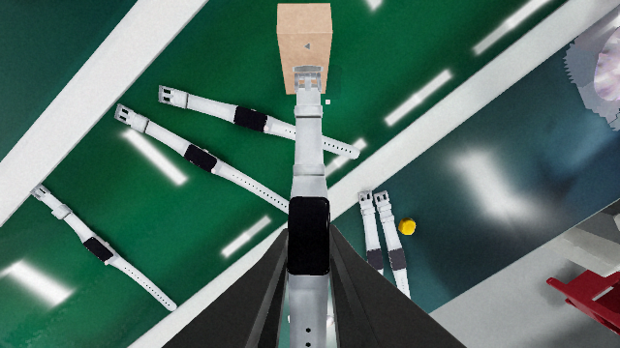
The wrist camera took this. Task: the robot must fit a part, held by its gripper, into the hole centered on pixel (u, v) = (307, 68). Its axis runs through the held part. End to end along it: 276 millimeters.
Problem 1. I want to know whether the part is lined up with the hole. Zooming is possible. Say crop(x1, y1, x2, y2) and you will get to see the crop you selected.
crop(220, 0, 380, 160)
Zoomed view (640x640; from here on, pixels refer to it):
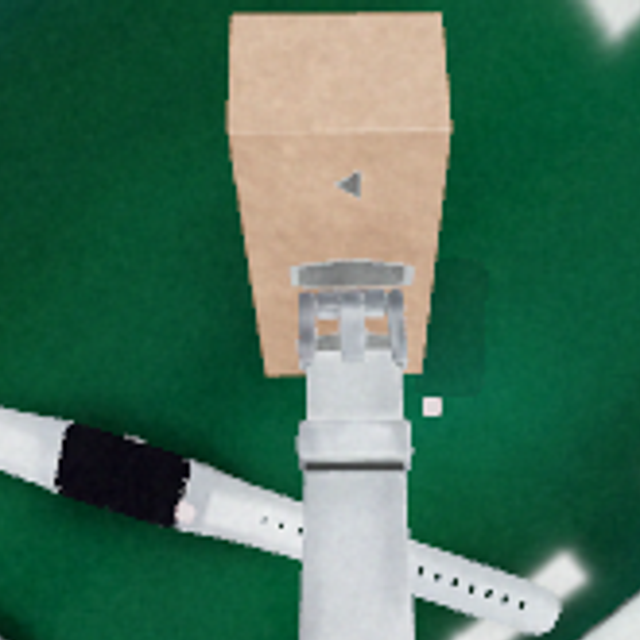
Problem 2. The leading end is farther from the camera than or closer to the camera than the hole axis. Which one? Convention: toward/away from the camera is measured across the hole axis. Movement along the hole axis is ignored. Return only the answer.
closer
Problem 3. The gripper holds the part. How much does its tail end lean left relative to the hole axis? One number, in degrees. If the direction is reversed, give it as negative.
1.8
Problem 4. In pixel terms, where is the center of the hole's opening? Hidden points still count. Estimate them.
(351, 273)
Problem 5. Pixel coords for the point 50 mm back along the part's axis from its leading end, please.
(349, 514)
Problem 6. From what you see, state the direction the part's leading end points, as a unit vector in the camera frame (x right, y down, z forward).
[0.00, -0.95, 0.31]
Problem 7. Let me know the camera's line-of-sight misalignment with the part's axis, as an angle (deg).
44.0 deg
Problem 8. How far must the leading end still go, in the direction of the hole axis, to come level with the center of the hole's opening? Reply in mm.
18.9 mm
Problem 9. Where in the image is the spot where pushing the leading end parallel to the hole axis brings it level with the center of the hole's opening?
(349, 218)
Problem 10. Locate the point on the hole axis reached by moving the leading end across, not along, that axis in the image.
(353, 342)
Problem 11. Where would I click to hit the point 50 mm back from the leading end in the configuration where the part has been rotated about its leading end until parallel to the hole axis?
(358, 515)
